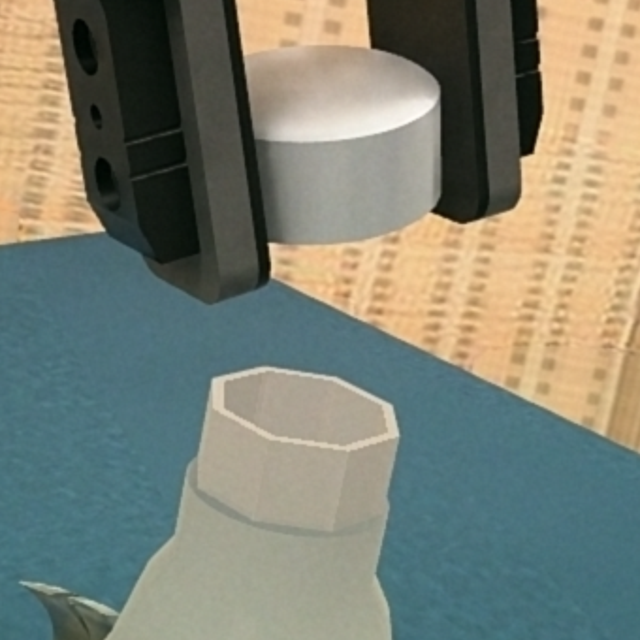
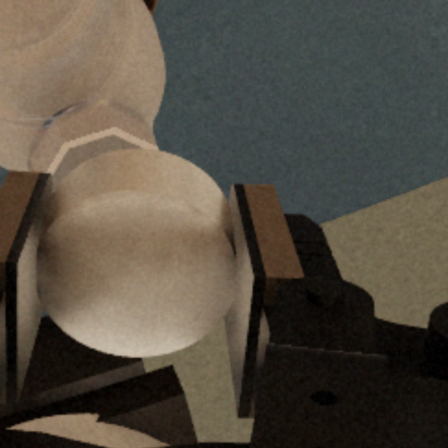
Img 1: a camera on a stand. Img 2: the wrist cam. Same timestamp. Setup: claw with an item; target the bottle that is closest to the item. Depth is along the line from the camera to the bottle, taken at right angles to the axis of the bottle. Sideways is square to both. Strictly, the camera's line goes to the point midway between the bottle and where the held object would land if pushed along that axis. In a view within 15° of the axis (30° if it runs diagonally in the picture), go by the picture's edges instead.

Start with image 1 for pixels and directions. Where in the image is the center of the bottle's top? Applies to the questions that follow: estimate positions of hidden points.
[304, 406]

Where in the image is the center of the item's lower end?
[317, 190]

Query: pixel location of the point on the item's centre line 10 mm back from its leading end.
[314, 115]

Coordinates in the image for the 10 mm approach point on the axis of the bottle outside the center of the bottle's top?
[319, 332]

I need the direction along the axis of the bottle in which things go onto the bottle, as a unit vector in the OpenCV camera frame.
[-0.19, 0.94, 0.27]

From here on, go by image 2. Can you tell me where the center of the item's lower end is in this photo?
[138, 232]

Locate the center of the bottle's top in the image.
[104, 188]

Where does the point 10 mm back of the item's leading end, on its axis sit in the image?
[136, 267]

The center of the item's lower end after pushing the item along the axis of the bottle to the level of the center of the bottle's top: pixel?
[105, 159]

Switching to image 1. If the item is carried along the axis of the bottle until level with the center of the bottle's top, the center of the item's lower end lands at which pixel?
[279, 387]

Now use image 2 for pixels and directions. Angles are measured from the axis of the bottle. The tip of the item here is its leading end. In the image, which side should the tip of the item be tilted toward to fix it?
Left

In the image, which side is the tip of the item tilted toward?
Right

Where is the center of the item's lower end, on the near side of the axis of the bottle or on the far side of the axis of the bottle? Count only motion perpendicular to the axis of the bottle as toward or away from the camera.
near side

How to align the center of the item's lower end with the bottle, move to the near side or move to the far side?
far side

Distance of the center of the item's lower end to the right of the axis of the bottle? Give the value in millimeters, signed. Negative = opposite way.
+2

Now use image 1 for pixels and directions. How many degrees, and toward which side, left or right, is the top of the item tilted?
12 degrees, left

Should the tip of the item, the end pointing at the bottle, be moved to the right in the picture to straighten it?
No

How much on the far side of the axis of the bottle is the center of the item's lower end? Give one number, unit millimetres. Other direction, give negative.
+5

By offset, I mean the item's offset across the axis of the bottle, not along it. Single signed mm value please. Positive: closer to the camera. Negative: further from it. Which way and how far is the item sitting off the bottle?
-5
